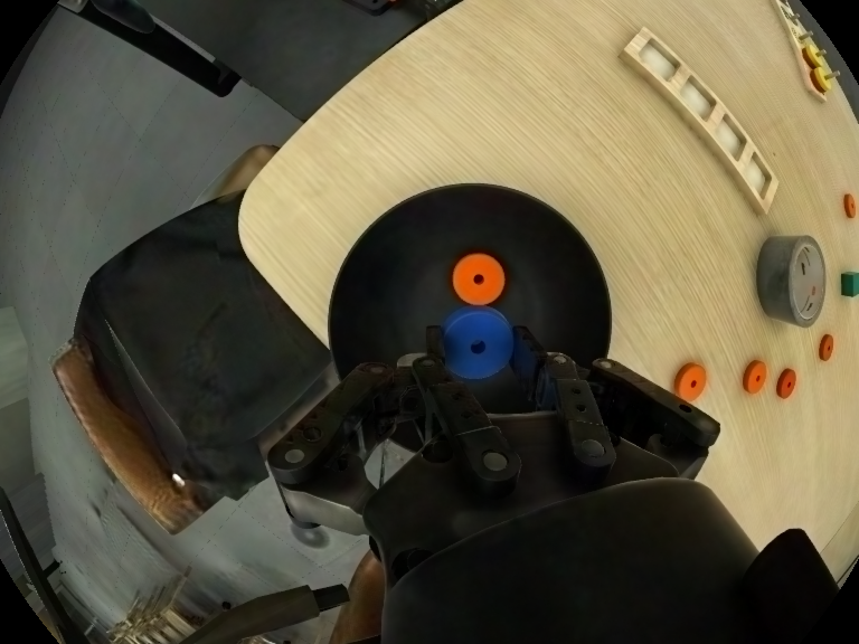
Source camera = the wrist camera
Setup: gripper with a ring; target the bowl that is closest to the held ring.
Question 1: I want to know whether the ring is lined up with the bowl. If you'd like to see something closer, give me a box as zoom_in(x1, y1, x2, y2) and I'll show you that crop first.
zoom_in(330, 90, 840, 600)
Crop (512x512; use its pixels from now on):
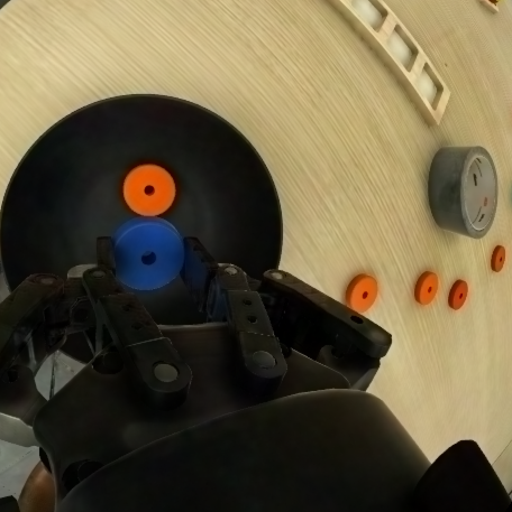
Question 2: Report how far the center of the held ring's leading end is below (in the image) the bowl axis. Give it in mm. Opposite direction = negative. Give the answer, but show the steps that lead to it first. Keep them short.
Leading end at (145, 249), bowl at (144, 245)
Gap along the axis ≈ 16.3 mm
Pushed straight in, it lands at (143, 243)
Its miss has a component of 2.6 px toward the top of the picture
Scale that way ≈ 1.75 px/mm
Offset = 2.6 / 1.75 = 1.5 mm
So: -1.5
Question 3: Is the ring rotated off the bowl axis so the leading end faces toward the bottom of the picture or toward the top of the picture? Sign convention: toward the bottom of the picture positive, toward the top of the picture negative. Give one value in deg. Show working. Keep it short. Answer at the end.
Leading end at (145, 249)
10 mm back along its center line: (148, 257)
If it were straight, that would be at (147, 253)
The difference has a component of 4.2 px toward the bottom of the picture
At about 2.0 px/mm, that's 4.2 / 2.0 = 2.1 mm
Its tail end leans asin(2.1 / 10) = 12° that way, so its leading end points toward the top of the picture
So: -12
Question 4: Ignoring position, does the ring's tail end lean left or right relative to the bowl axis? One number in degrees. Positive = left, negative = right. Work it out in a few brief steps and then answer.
Leading end at (145, 249)
10 mm back along its center line: (148, 257)
If it were straight, that would be at (147, 253)
The difference has a component of 1.8 px right
At about 2.05 px/mm, that's 1.8 / 2.05 = 0.9 mm
Its tail end leans asin(0.9 / 10) = 5° that way, so its leading end points left
So: -5
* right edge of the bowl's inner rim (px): (280, 246)
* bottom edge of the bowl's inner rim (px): (138, 373)
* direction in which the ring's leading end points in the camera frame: [-0.04, -0.37, 0.93]
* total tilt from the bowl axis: 13 degrees
